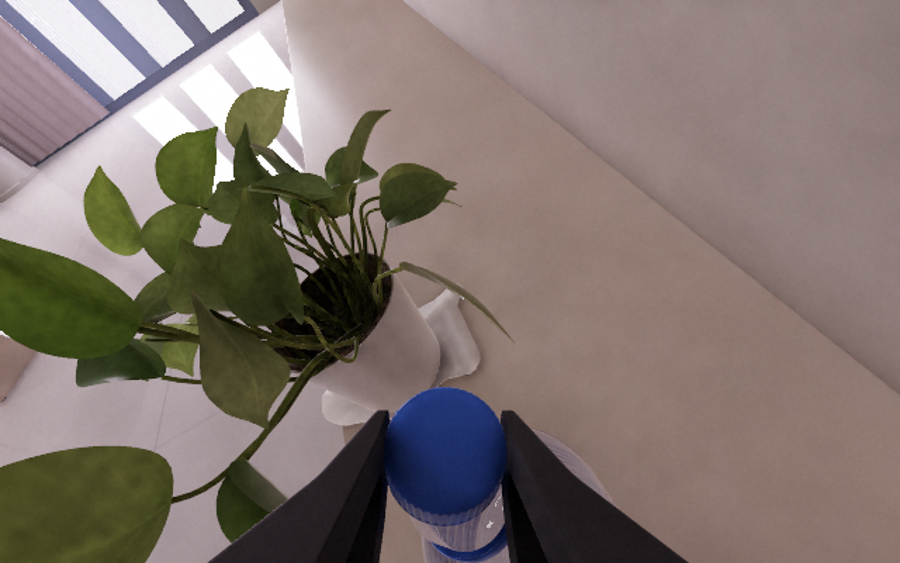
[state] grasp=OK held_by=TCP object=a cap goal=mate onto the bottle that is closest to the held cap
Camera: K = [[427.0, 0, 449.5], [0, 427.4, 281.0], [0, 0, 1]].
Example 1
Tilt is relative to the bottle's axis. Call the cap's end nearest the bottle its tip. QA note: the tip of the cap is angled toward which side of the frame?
Left

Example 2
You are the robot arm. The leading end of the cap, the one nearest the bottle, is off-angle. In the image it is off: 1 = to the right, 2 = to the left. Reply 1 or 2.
2

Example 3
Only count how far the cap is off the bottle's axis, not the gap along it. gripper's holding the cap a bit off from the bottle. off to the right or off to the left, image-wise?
to the right

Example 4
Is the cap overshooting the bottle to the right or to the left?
right

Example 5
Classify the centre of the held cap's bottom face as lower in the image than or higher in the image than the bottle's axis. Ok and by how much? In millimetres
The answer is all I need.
4.5 mm higher
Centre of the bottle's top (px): [449, 488]
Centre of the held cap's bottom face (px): [444, 459]
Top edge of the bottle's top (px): [449, 438]
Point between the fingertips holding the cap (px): [444, 428]
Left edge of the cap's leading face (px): [385, 460]
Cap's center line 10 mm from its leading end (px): [445, 447]
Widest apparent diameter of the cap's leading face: 125 px
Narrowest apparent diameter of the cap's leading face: 118 px
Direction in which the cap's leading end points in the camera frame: [-0.03, 0.60, 0.80]
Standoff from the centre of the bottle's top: 8.6 mm
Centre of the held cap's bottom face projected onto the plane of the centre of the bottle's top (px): [458, 468]
